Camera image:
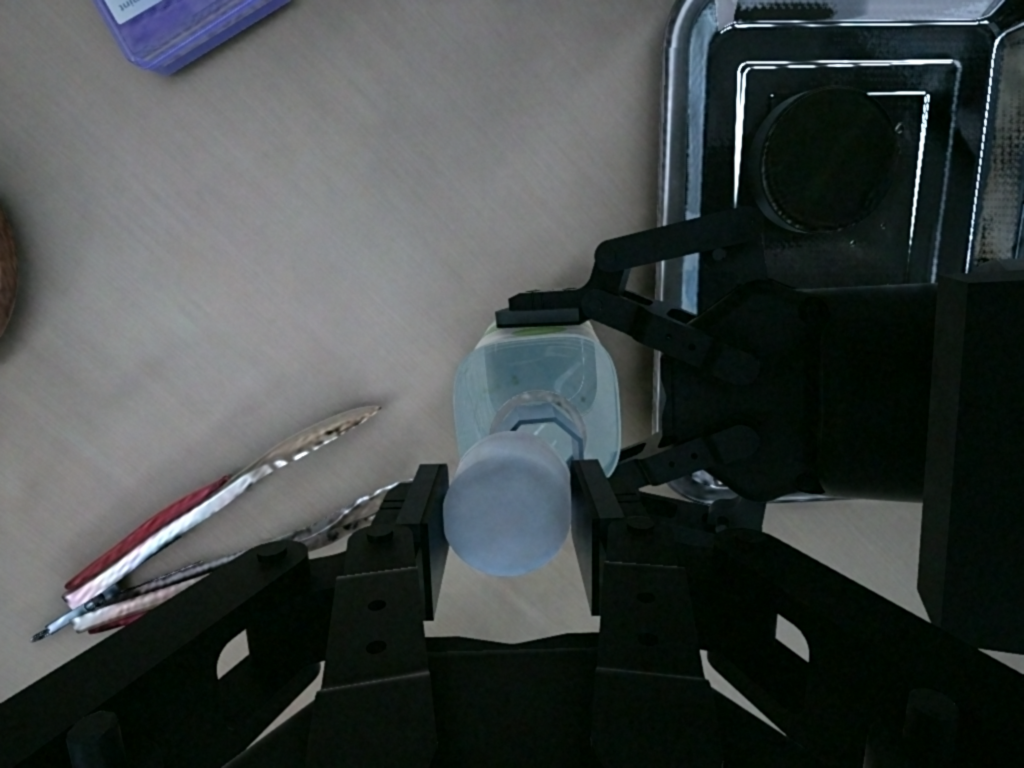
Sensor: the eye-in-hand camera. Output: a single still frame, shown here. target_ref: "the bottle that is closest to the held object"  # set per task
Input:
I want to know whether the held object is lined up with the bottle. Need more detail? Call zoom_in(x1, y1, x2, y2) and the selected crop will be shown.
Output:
zoom_in(400, 340, 650, 590)
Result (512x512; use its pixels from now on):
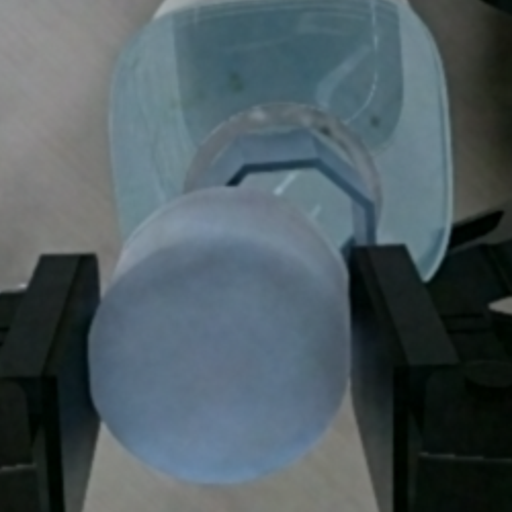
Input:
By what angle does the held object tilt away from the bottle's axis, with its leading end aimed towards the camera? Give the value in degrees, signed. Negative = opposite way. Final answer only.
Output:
0
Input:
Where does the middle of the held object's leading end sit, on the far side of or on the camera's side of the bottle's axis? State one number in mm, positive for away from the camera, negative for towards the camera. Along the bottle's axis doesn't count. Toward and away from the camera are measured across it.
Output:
1
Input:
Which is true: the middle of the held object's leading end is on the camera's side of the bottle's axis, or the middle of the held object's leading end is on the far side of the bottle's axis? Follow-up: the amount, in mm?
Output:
far side, 1 mm
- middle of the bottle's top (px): (288, 247)
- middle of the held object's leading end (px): (230, 300)
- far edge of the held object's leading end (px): (250, 409)
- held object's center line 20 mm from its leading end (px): (232, 366)
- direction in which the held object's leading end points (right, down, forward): [-0.01, -0.22, 0.97]
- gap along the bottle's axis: 13 mm
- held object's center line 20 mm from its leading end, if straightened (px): (237, 365)
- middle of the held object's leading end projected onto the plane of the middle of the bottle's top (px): (226, 266)
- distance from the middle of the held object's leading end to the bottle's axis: 9 mm
